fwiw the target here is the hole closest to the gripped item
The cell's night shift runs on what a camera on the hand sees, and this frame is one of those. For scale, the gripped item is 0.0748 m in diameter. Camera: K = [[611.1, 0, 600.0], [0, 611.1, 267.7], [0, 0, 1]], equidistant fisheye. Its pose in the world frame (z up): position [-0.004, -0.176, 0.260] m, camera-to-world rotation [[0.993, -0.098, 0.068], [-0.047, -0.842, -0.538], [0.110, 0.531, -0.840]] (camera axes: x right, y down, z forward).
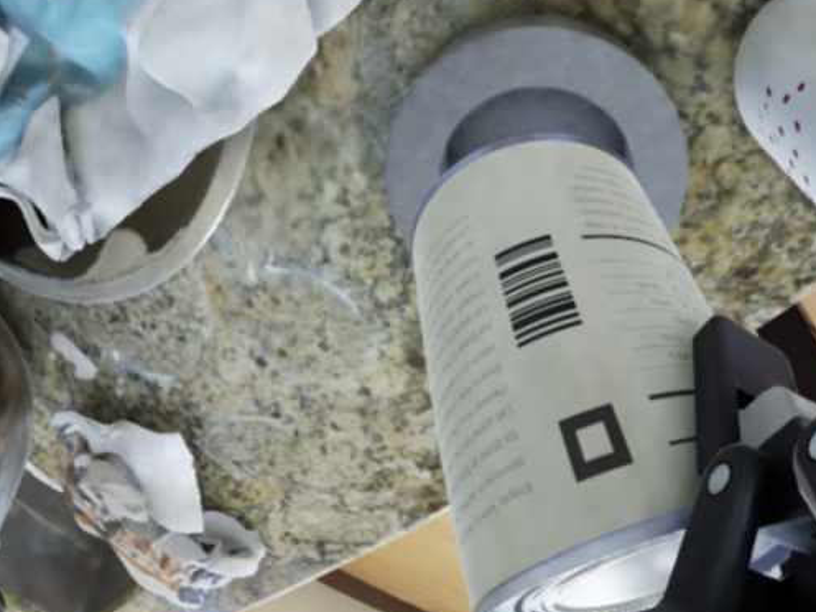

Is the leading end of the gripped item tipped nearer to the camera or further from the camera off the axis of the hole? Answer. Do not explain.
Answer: nearer
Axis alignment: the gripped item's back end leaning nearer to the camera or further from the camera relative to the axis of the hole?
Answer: further
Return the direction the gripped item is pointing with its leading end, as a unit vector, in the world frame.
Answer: [-0.18, 0.22, -0.96]
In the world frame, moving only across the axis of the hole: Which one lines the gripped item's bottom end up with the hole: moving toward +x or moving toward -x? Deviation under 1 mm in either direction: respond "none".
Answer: +x
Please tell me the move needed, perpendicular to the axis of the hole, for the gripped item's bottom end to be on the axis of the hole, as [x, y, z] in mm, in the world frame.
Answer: [1.9, -9.1, 0.0]
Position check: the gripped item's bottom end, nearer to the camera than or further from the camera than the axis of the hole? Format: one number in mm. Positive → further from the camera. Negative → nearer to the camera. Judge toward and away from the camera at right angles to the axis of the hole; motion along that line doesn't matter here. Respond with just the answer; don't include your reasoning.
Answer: -8.9
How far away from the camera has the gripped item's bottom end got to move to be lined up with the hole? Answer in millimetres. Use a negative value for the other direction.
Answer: 8.9
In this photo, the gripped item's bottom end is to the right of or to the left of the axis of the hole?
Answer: left
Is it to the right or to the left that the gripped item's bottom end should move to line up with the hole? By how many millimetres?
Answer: right, 2.5 mm
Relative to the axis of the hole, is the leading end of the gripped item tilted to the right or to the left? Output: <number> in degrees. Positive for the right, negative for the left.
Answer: -11
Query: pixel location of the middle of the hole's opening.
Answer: (536, 181)
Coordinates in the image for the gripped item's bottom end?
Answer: (531, 237)
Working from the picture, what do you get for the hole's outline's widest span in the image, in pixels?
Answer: 195 px
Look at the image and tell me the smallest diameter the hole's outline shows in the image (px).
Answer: 177 px
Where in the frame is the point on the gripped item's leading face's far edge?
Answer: (531, 317)
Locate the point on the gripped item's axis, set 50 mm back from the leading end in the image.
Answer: (574, 363)
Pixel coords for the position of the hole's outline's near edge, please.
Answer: (534, 86)
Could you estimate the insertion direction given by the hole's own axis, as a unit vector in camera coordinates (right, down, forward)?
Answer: [-0.11, -0.53, 0.84]
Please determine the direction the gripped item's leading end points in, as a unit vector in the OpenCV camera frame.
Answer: [-0.29, -0.68, 0.68]
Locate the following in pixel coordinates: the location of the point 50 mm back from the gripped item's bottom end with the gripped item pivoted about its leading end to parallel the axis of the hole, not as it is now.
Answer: (535, 338)
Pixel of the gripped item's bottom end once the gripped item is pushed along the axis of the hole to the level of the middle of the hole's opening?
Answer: (530, 161)
